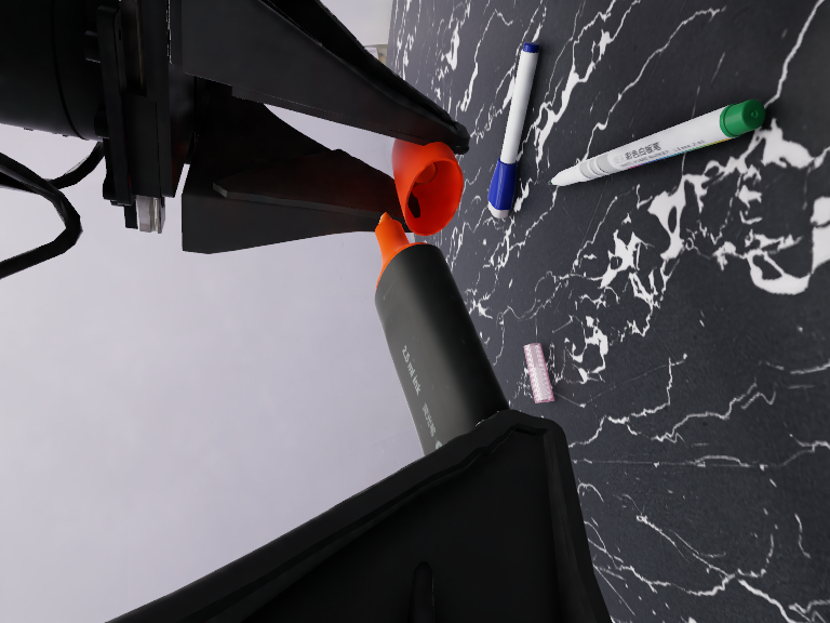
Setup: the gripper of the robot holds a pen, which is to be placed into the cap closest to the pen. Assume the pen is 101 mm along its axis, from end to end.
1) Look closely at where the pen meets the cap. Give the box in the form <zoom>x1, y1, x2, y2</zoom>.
<zoom>260, 110, 490, 340</zoom>
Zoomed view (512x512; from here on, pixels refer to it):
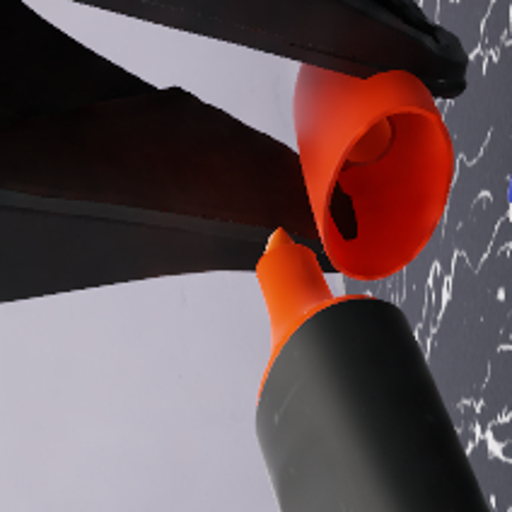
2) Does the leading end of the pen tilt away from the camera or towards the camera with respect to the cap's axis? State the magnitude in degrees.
towards, 8°
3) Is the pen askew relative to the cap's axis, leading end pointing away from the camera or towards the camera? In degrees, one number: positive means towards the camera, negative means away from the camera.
8
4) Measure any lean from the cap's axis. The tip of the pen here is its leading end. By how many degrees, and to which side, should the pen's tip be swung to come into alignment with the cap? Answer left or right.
4 degrees, right
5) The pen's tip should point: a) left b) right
b
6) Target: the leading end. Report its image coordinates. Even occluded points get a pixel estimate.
(273, 234)
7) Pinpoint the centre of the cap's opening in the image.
(387, 198)
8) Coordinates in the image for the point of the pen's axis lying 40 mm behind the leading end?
(362, 472)
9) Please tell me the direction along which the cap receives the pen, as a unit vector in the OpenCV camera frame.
[-0.18, -0.70, 0.69]
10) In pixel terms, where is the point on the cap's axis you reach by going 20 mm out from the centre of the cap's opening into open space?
(422, 288)
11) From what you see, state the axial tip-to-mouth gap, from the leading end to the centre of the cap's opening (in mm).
2.9 mm
